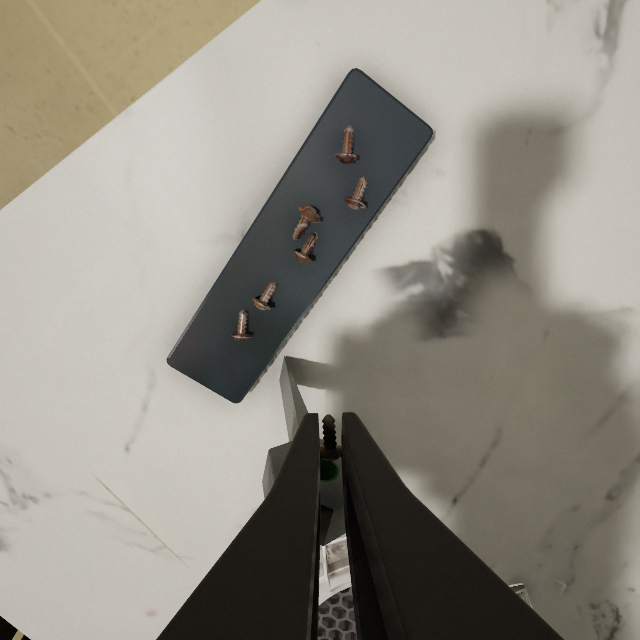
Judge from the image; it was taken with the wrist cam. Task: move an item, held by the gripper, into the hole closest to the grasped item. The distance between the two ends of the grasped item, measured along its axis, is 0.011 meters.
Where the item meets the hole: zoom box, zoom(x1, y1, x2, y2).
zoom(250, 350, 450, 550)
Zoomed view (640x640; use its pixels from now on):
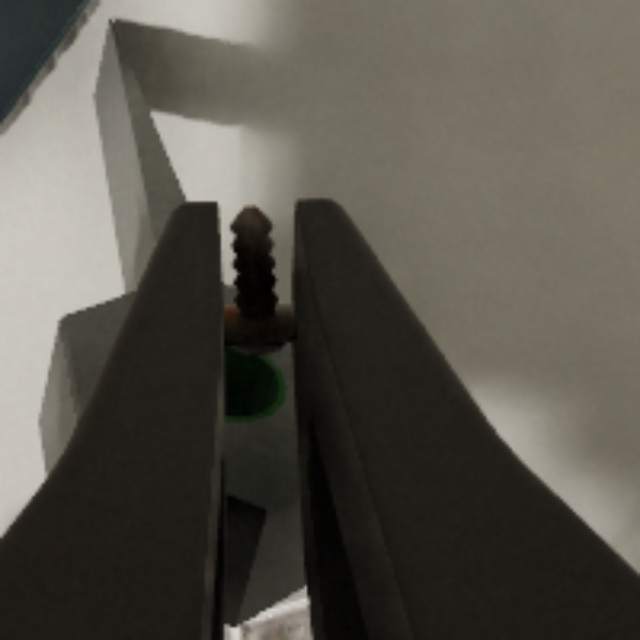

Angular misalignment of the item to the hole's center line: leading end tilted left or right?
Right

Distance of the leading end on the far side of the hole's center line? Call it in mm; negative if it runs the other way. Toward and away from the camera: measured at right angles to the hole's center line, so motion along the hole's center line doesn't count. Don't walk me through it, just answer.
-9

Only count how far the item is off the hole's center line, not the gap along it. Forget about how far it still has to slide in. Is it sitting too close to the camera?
Yes

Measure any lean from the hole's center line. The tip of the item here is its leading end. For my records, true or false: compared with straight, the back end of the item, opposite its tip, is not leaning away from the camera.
False

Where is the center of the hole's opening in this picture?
(224, 377)

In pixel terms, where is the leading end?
(258, 344)

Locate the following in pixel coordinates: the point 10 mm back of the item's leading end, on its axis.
(250, 218)

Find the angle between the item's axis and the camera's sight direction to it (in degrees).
62.7°

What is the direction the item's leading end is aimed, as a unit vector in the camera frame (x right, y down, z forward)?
[0.06, 0.98, 0.19]

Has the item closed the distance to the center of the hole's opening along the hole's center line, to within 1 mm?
No

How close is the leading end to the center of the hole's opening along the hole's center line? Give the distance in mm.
11 mm

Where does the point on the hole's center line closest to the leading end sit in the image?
(251, 271)

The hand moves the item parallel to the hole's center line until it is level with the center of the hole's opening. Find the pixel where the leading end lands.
(228, 457)

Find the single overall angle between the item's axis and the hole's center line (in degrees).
17.9°
